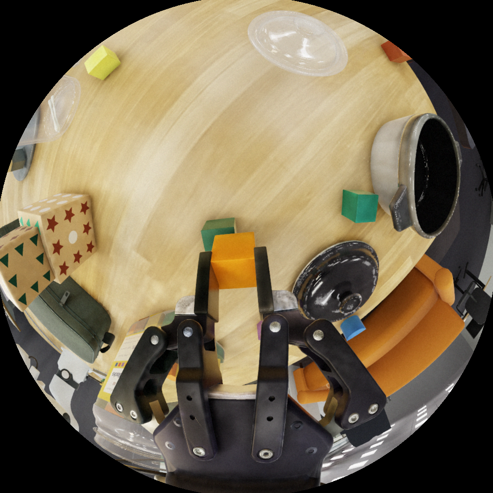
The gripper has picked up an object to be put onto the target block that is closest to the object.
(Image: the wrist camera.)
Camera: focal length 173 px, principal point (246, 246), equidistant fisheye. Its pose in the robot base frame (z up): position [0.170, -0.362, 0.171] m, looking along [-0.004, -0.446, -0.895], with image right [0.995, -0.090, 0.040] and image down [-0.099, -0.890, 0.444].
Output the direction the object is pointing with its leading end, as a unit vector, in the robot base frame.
[0.05, 0.22, -0.97]
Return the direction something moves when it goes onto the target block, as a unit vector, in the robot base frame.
[0.00, 0.00, -1.00]
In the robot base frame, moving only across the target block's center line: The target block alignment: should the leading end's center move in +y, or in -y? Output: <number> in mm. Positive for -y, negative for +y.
0.8
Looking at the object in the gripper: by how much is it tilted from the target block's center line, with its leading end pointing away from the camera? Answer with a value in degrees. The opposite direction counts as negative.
-13
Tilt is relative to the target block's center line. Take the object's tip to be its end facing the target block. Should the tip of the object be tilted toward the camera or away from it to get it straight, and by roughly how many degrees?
Away from the camera, 13°
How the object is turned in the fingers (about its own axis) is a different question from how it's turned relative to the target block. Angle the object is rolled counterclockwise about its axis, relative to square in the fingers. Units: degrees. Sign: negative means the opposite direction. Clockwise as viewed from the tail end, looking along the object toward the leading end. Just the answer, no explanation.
0
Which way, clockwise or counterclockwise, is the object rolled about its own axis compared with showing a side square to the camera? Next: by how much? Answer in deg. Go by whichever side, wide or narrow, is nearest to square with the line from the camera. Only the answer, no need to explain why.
counterclockwise, 10°
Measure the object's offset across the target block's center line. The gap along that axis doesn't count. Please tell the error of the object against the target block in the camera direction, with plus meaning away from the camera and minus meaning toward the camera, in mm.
-4.2 mm
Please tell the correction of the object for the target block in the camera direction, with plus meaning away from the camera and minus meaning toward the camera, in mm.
+4.2 mm
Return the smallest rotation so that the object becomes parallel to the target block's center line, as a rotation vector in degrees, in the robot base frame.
[-13, 3, 0]
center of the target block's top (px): (219, 244)
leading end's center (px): (236, 248)
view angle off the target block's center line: 26°
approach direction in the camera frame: [-0.04, -0.44, 0.89]
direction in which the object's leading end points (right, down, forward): [-0.01, -0.64, 0.77]
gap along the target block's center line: 11.1 mm
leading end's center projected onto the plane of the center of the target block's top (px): (236, 241)
